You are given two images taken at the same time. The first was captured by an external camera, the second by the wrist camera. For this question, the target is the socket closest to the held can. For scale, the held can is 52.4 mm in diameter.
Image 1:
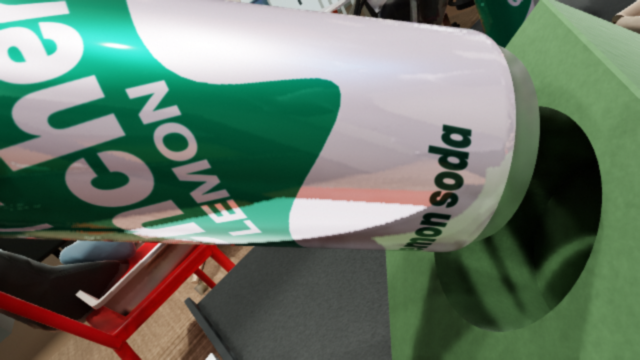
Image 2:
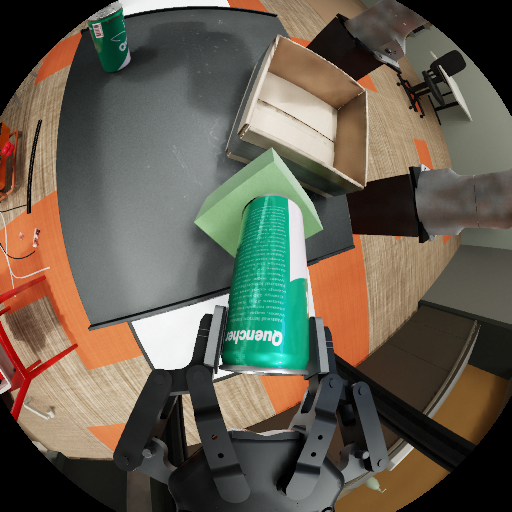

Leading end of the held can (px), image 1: (472, 146)
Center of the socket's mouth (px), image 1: (493, 213)
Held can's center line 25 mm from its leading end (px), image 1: (375, 139)
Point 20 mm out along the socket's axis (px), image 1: (423, 194)
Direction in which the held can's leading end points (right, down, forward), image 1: [0.99, 0.06, 0.12]
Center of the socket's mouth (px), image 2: (269, 220)
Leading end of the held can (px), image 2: (273, 213)
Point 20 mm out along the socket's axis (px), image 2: (269, 231)
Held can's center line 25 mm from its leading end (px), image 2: (272, 233)
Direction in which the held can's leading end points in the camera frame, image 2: [0.09, -0.81, 0.58]
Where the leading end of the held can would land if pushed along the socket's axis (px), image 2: (272, 207)
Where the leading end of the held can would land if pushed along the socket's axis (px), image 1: (510, 158)
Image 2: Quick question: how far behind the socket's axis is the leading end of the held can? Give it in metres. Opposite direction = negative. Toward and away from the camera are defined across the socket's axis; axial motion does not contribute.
-0.014
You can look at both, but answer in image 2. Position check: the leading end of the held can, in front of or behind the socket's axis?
In front
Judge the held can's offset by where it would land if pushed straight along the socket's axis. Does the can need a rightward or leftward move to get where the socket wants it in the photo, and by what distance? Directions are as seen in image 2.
Leftward, 4 mm
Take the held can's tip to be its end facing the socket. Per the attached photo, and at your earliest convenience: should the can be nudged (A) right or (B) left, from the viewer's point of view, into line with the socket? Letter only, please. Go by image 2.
B
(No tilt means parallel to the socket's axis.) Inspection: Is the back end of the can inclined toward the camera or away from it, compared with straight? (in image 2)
The back end is inclined 11.1° away from the camera.
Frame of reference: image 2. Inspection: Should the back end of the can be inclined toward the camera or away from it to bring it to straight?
The back end should be inclined 11.1° toward the camera.
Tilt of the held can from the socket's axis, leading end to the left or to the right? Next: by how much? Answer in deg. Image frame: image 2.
3.9 deg right
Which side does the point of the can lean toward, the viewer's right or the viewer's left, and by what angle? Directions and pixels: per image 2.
The viewer's right, 3.9°
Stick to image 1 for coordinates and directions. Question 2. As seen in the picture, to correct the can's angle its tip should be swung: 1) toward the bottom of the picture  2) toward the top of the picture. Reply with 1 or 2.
1
